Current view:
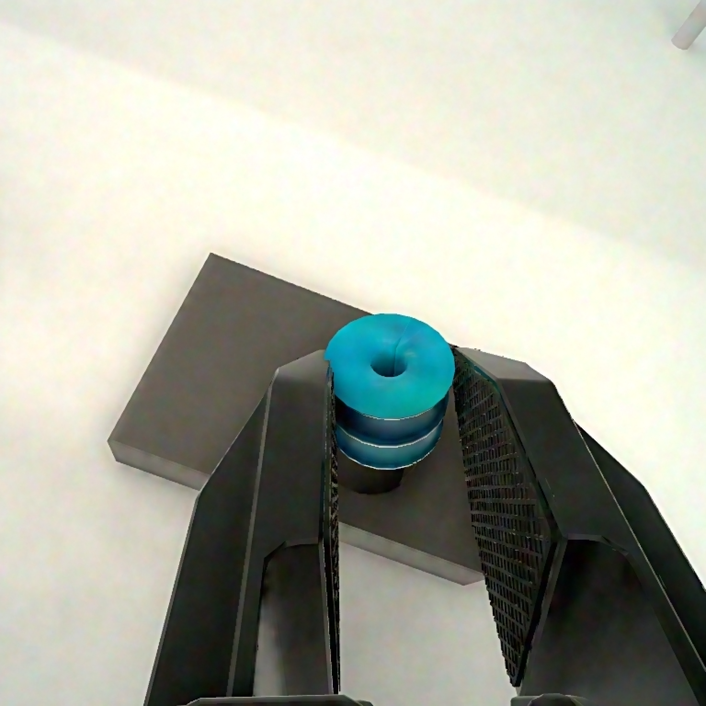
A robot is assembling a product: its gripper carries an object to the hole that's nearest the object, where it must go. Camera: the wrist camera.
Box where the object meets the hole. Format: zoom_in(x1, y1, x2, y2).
zoom_in(200, 330, 420, 550)
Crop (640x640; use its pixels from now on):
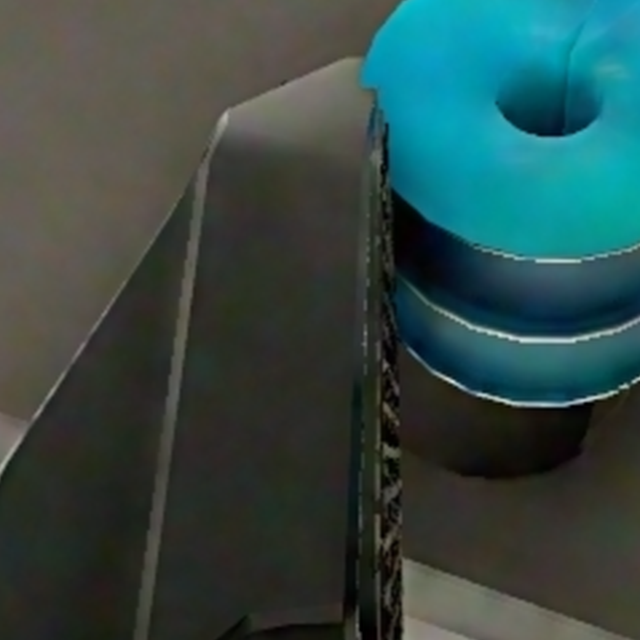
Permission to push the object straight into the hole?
Not yet. Tilt the object's rear end 13° right and 11° down in the image, pivoting on its lower end. Then slide it straight in.
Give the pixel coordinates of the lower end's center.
(537, 255)
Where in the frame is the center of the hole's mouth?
(487, 322)
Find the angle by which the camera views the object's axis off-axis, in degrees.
32°
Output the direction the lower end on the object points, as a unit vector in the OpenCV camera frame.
[0.00, 0.62, 0.78]
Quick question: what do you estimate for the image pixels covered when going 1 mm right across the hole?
14.4
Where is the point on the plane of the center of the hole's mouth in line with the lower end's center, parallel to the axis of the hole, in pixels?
(487, 322)
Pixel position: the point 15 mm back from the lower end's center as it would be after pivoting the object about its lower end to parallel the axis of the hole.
(611, 155)
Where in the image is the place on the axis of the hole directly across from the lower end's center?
(537, 255)
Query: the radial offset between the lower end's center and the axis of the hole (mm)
0.0 mm
